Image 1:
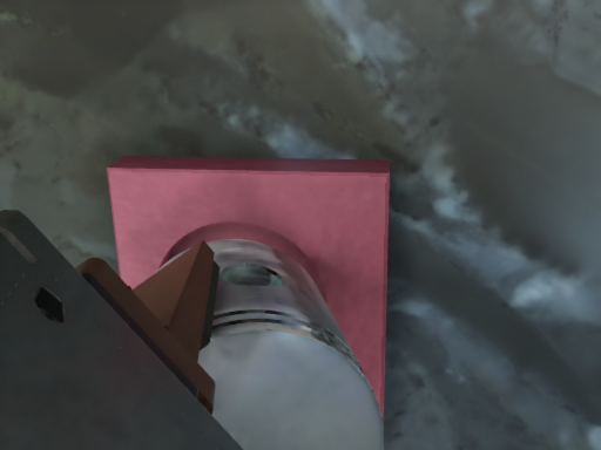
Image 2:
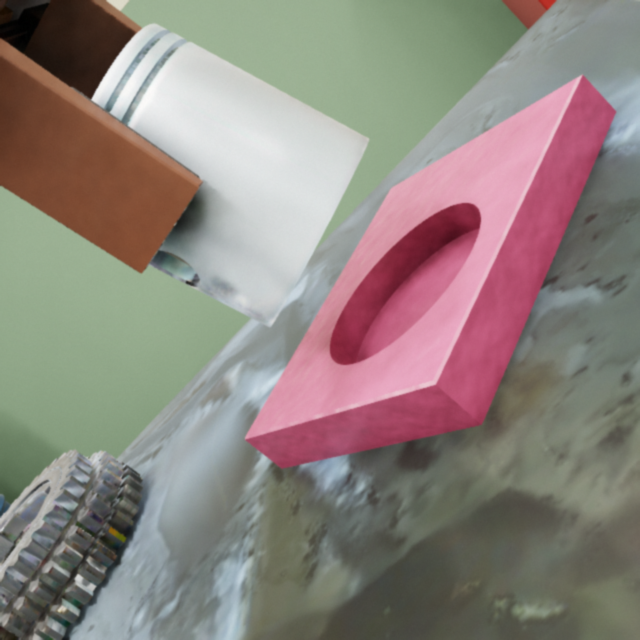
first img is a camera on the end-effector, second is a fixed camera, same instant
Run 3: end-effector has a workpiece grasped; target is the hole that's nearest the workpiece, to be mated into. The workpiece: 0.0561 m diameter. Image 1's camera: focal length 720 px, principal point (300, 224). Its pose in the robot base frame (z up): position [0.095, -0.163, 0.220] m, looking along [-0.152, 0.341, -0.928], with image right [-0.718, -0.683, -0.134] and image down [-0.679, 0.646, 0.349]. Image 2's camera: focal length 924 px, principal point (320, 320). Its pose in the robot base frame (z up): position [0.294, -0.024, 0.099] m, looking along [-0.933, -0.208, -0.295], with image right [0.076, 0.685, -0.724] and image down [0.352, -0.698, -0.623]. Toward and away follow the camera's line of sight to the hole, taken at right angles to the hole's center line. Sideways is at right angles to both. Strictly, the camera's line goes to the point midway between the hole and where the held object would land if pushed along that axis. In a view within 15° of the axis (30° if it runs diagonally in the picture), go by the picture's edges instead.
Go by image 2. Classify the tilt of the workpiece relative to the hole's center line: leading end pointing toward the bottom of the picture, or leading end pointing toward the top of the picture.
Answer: up
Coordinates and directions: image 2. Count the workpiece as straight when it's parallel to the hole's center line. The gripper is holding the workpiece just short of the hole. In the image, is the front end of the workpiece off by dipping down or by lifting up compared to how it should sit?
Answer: up
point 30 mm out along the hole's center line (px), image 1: (217, 351)
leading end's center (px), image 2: (318, 233)
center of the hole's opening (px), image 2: (401, 282)
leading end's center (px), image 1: (230, 332)
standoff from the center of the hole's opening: 26.4 mm
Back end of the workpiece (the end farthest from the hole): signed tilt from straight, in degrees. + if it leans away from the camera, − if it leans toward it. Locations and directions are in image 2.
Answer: 12°
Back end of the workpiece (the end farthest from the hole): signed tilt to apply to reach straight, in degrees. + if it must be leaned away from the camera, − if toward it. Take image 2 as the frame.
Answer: -12°
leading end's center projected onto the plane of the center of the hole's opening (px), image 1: (249, 292)
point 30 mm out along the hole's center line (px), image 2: (322, 209)
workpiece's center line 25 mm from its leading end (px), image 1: (238, 372)
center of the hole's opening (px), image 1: (239, 303)
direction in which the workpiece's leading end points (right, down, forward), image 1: [-0.17, -0.27, 0.95]
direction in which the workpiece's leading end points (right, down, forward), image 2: [0.88, 0.46, 0.08]
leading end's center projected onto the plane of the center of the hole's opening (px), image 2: (388, 296)
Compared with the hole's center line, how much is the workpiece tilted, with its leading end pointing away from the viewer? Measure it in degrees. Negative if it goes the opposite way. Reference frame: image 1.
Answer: 12
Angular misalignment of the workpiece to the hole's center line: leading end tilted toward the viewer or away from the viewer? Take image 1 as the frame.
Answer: away
